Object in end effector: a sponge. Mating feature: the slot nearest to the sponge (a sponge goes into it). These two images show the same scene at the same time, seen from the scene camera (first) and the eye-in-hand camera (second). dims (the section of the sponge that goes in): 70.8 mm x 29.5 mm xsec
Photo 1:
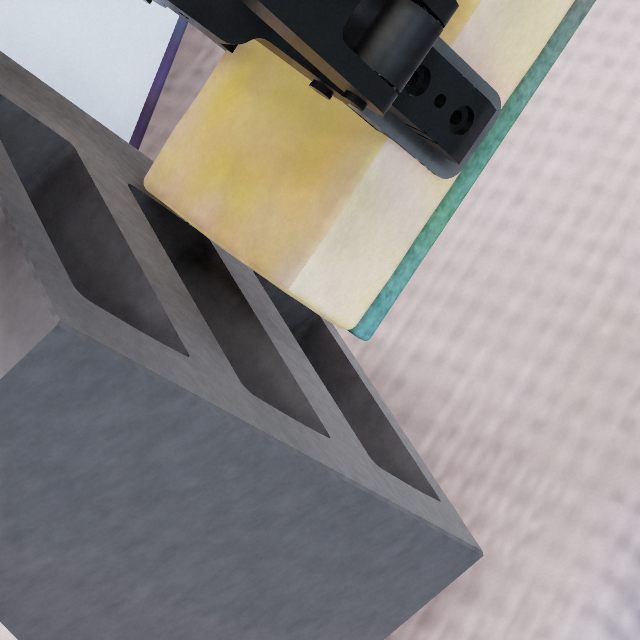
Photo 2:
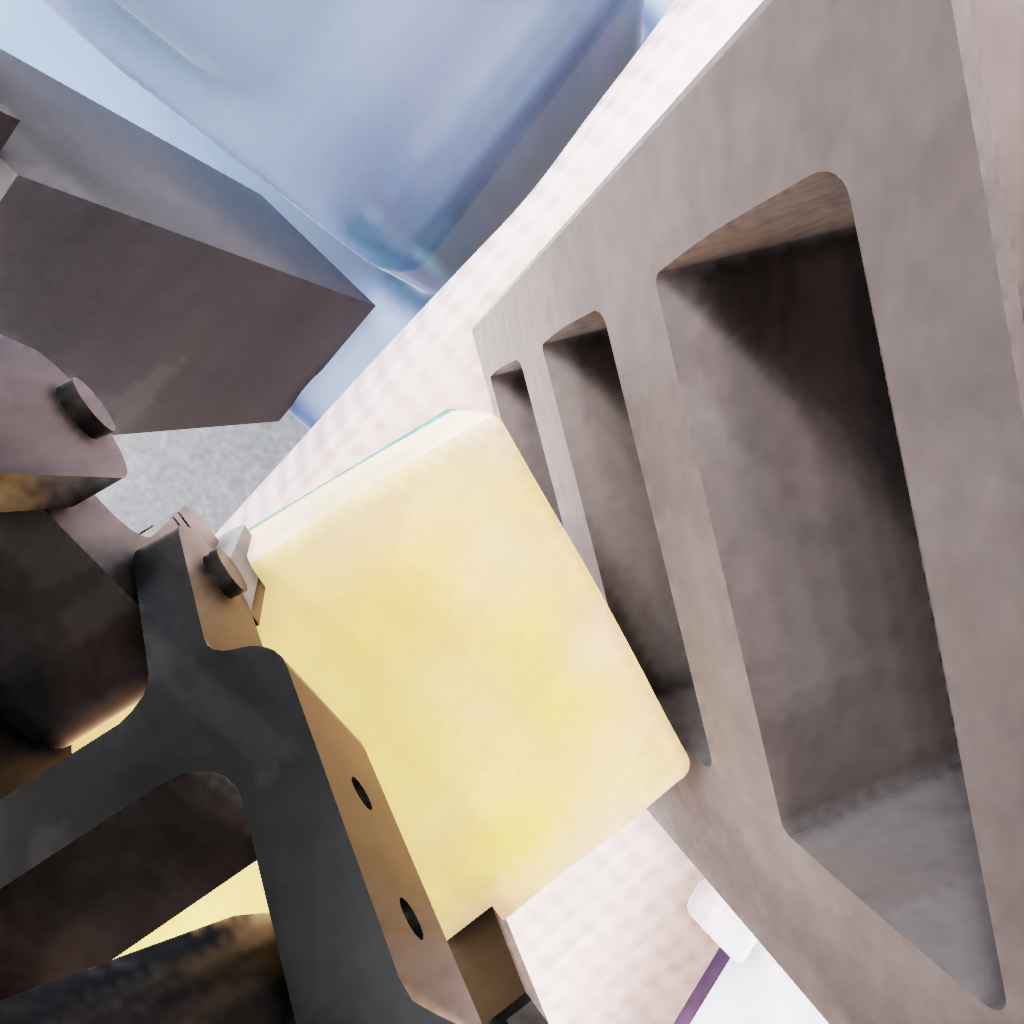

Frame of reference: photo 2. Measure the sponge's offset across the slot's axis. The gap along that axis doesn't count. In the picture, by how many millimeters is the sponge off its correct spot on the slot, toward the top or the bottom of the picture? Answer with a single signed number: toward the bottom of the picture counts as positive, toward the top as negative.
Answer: +4.8 mm
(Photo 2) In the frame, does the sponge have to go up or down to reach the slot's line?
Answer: It has to go up in the frame.
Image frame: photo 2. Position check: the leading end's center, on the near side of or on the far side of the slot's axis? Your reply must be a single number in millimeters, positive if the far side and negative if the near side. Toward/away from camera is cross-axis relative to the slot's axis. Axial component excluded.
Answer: -0.4
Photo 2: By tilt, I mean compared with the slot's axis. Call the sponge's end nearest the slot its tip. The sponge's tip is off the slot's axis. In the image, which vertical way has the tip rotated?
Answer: Up
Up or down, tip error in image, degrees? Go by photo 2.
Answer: Up 16°
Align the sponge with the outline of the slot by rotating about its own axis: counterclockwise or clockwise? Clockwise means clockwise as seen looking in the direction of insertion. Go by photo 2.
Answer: Counterclockwise
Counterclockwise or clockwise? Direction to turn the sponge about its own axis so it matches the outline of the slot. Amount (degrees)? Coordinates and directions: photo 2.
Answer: Counterclockwise, 6°
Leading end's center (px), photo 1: (245, 261)
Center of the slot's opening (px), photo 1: (225, 305)
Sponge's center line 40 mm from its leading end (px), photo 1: (339, 118)
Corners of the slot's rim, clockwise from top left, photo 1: (123, 178), (208, 237), (333, 441), (245, 391)
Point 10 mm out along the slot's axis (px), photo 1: (255, 277)
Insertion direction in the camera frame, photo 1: [-0.72, 0.66, 0.20]
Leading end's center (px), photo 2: (574, 582)
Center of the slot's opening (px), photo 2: (620, 538)
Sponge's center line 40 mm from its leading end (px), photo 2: (373, 719)
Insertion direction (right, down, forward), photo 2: [0.94, -0.28, 0.19]
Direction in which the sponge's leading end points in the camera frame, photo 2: [0.82, -0.53, 0.20]
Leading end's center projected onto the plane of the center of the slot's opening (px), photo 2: (629, 564)
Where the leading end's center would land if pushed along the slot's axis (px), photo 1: (213, 290)
